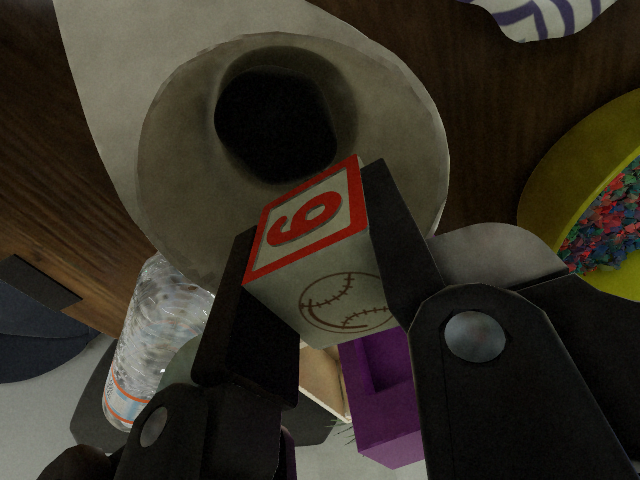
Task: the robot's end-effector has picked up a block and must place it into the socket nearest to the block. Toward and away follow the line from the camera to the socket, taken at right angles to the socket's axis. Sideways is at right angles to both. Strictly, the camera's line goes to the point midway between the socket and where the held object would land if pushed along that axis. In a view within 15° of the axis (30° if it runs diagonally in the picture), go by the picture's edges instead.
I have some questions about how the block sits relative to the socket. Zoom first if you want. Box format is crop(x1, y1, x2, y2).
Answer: crop(190, 130, 540, 480)
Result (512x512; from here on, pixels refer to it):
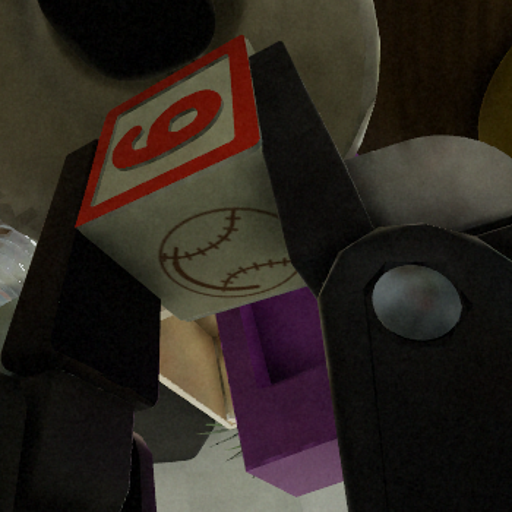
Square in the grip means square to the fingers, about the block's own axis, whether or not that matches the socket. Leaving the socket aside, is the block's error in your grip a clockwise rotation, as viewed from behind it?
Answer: Yes
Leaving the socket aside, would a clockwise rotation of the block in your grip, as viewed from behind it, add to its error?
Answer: Yes
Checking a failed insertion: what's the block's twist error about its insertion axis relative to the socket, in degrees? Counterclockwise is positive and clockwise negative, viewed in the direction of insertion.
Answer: -10°
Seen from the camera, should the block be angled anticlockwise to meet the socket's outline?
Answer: Yes
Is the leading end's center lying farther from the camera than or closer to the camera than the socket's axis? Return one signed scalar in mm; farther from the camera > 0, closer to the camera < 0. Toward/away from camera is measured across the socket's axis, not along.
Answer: -8.9
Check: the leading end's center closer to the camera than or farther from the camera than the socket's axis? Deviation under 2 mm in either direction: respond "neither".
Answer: Closer
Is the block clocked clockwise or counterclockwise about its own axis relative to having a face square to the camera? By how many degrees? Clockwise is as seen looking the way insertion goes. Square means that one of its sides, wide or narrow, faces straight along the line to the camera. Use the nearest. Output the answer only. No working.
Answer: Clockwise, 25 deg
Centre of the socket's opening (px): (300, 296)
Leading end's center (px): (250, 231)
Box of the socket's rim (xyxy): [229, 219, 402, 390]
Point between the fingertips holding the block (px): (194, 140)
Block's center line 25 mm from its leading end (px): (178, 144)
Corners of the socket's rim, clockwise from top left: (229, 272), (335, 219), (402, 331), (258, 390)
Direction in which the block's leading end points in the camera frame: [0.54, 0.64, 0.54]
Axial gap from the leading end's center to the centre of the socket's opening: 39.9 mm
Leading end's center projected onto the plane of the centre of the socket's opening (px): (322, 321)
